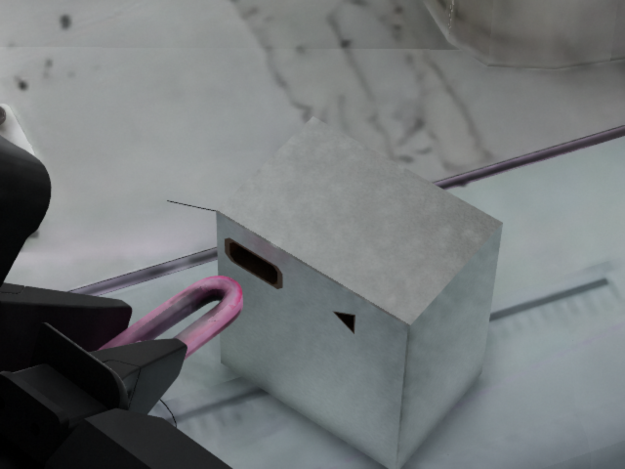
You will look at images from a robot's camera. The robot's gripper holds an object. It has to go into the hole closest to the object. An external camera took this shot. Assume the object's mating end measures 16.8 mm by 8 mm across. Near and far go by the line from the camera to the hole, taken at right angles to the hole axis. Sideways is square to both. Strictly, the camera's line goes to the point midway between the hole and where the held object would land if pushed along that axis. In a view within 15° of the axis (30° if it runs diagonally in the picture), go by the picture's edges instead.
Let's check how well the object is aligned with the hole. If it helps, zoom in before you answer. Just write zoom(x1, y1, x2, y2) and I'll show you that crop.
zoom(120, 230, 320, 430)
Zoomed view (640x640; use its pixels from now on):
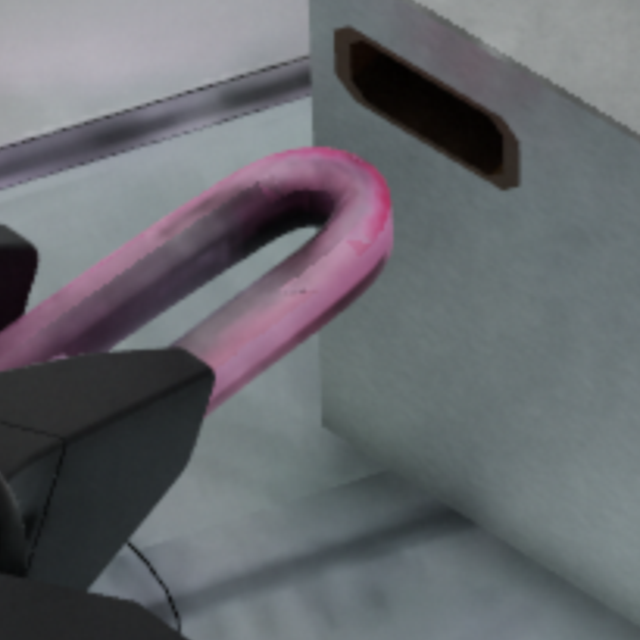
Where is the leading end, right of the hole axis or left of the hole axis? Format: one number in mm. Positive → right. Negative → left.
0.8
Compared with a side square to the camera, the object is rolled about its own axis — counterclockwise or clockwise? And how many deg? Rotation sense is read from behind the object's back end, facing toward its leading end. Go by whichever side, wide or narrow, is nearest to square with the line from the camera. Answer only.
36 degrees counterclockwise
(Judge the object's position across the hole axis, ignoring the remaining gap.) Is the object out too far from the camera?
Yes
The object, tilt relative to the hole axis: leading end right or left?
Right
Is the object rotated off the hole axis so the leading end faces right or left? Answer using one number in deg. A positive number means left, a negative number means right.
-7
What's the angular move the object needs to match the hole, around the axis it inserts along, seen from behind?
5 degrees clockwise
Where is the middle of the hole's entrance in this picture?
(426, 108)
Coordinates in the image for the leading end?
(368, 179)
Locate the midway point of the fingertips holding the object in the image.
(87, 347)
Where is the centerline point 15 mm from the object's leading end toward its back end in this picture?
(250, 269)
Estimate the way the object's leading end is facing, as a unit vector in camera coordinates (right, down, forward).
[0.68, -0.52, 0.52]
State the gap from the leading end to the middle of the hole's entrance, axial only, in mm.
8.6
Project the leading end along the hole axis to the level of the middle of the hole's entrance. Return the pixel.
(427, 120)
